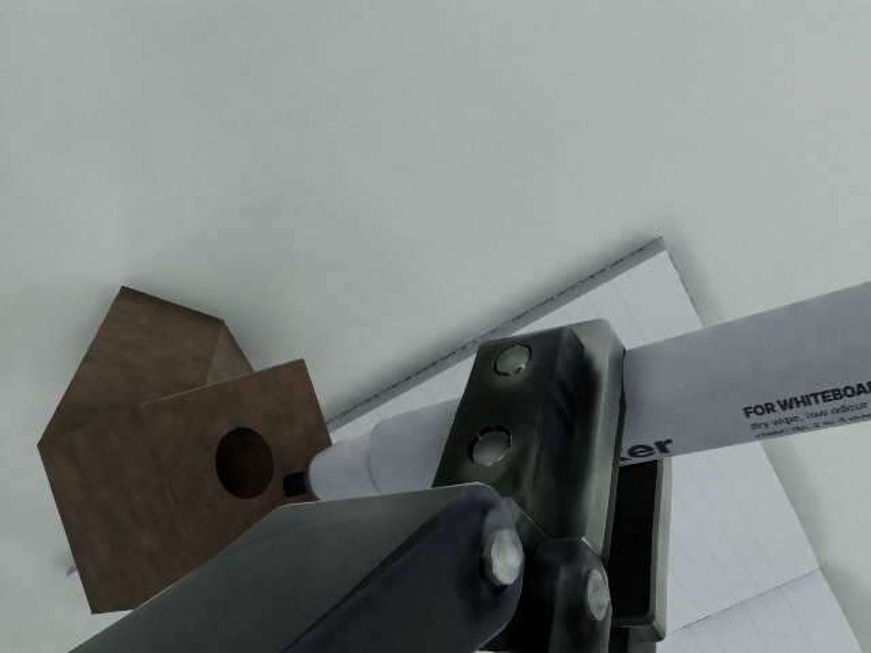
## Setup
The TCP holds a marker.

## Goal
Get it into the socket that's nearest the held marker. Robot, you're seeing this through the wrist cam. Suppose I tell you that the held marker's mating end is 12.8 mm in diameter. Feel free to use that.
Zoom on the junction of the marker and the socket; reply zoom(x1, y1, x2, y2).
zoom(120, 270, 460, 610)
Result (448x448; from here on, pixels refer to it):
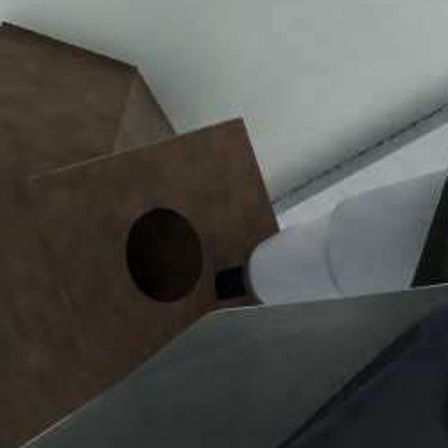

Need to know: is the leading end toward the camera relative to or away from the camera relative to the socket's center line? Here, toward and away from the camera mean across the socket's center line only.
Away

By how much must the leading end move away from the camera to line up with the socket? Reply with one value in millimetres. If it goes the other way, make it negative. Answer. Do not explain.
-7.5

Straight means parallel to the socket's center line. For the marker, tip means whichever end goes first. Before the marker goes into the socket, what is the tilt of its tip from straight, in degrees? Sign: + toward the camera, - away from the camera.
+6°

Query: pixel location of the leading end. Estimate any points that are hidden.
x=217, y=286

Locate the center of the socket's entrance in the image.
x=165, y=254

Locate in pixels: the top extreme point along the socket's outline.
x=155, y=208

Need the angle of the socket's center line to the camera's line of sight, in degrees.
39°

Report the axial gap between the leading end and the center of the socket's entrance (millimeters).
0.9 mm

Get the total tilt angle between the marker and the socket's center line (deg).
6°
